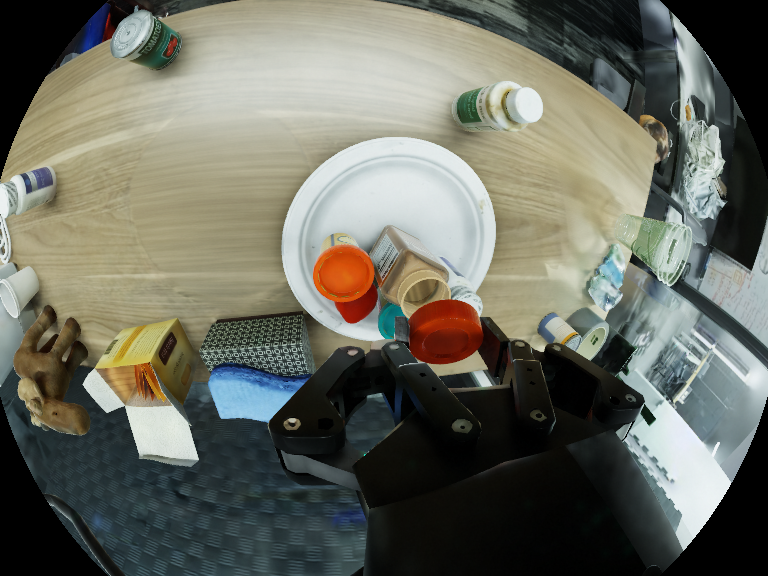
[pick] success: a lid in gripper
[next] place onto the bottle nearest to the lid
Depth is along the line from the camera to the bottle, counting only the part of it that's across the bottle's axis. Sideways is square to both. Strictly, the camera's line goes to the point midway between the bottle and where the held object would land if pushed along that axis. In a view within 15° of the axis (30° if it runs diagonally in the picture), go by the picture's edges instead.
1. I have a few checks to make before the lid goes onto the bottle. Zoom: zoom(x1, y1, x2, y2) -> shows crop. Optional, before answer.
zoom(350, 220, 490, 360)
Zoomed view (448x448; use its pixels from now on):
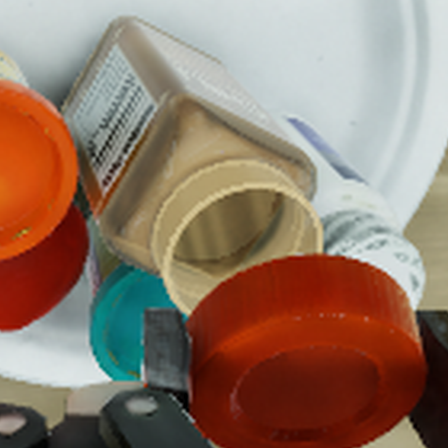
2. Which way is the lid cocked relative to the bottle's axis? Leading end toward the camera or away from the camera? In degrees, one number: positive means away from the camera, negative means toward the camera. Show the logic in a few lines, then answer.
Leading end at x=299, y=337
10 mm back along its center line: x=306, y=379
If it were straight, that would be at x=319, y=370
The difference has a component of 2.6 px away from the camera
At about 3.85 px/mm, that's 2.6 / 3.85 = 0.7 mm
Its tail end leans asin(0.7 / 10) = 4° that way, so its leading end points toward the camera
Final answer: -4
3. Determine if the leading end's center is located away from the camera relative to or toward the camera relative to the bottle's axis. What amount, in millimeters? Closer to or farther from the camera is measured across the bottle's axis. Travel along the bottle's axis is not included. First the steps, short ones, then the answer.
Leading end at x=299, y=337, bottle at x=245, y=257
Gap along the axis ≈ 32.8 mm
Pushed straight on, it lands at x=243, y=249
Its miss has a component of 8.3 px toward the camera
Scale that way ≈ 3.67 px/mm
Offset = 8.3 / 3.67 = 2.3 mm
Final answer: Toward, 2.3 mm
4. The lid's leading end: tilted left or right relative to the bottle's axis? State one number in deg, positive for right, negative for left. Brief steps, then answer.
Leading end at x=299, y=337
10 mm back along its center line: x=306, y=379
If it were straight, that would be at x=319, y=370
The difference has a component of 16.0 px left
At about 5.6 px/mm, that's 16.0 / 5.6 = 2.9 mm
Its tail end leans asin(2.9 / 10) = 17° that way, so its leading end points right
Final answer: 17
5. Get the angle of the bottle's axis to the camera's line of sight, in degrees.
37 degrees
